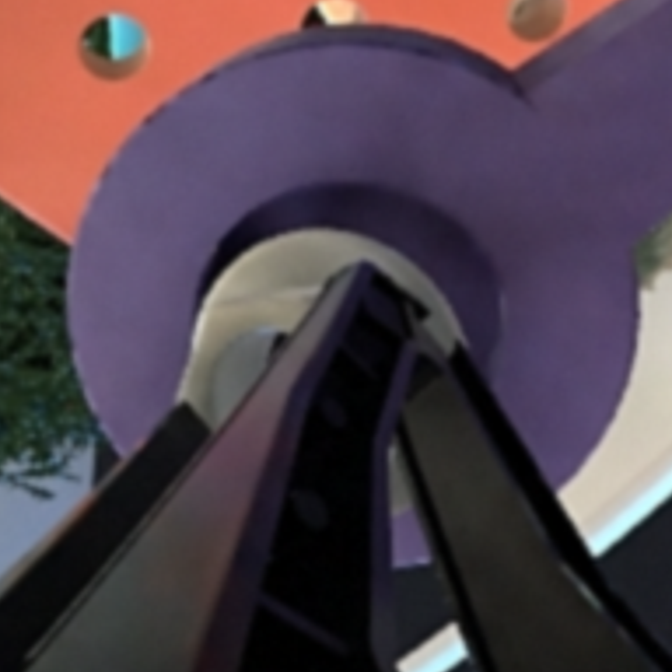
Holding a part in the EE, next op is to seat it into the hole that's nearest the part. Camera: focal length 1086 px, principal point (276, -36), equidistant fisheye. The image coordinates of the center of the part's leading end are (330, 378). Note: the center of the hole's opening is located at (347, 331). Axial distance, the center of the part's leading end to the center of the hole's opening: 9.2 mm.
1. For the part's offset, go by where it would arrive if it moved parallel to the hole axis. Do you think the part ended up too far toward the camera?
No
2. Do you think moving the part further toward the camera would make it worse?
No
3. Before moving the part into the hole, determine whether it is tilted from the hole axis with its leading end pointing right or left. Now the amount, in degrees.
24° right
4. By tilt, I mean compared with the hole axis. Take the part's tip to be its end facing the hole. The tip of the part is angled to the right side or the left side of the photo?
It is angled to the right side.
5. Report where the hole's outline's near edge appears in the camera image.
(377, 182)
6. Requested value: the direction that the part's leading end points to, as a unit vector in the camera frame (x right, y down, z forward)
[0.50, 0.12, 0.86]
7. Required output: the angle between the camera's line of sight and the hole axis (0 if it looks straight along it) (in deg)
22
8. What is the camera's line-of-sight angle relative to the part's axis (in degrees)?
30
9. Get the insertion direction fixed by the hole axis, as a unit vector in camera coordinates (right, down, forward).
[0.13, -0.04, 0.99]
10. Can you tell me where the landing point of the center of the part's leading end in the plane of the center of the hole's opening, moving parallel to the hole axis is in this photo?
(337, 346)
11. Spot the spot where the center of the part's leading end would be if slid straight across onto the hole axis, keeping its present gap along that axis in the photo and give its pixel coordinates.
(341, 362)
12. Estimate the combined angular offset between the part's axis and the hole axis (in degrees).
24
